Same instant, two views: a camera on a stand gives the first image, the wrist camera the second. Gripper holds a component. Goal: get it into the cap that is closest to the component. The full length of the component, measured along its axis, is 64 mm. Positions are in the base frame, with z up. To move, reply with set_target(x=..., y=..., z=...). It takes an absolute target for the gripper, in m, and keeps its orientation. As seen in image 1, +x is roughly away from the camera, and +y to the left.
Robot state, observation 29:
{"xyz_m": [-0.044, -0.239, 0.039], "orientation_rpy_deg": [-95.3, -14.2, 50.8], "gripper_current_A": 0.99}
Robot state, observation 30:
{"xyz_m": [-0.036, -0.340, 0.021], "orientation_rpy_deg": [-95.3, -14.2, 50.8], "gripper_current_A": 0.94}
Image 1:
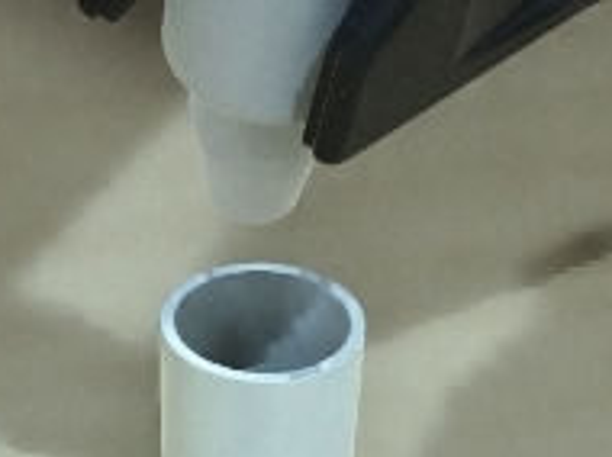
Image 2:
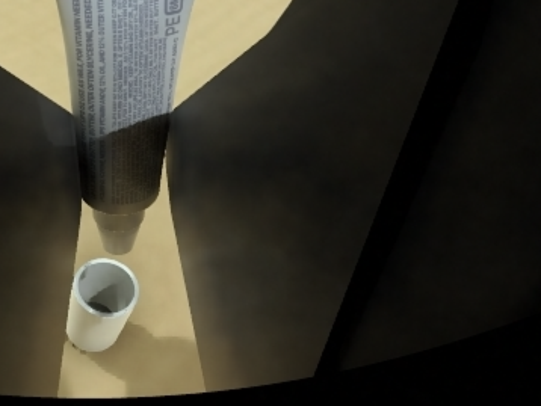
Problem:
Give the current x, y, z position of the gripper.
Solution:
[-0.036, -0.340, 0.021]

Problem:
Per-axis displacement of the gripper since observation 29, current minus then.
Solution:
[0.008, -0.101, -0.018]

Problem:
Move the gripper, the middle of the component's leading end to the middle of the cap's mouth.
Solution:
set_target(x=-0.034, y=-0.341, z=0.008)
